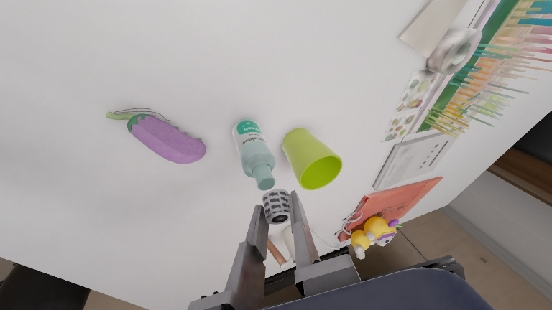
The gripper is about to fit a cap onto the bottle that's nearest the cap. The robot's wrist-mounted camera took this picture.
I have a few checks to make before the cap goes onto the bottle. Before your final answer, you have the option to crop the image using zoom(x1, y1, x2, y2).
zoom(220, 150, 320, 250)
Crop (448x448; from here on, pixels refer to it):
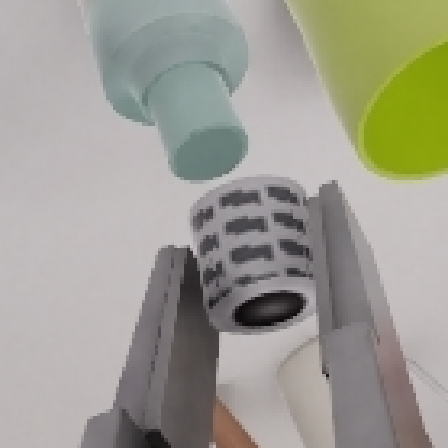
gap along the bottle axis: 17.7 mm
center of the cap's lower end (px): (248, 210)
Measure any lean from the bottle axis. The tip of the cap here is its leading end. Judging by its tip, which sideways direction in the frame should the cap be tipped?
Left
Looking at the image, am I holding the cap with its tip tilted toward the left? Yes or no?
No
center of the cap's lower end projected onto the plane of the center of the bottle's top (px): (225, 153)
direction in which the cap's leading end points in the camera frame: [-0.19, -0.70, 0.69]
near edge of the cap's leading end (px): (236, 179)
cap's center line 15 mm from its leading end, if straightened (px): (271, 266)
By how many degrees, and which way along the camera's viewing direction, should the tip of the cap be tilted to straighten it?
3° away from the camera
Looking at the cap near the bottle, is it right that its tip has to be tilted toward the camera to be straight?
No
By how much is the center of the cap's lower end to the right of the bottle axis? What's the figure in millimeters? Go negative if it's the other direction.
3.6
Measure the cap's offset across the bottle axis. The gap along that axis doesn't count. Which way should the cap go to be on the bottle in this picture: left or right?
left
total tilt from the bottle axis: 9 degrees
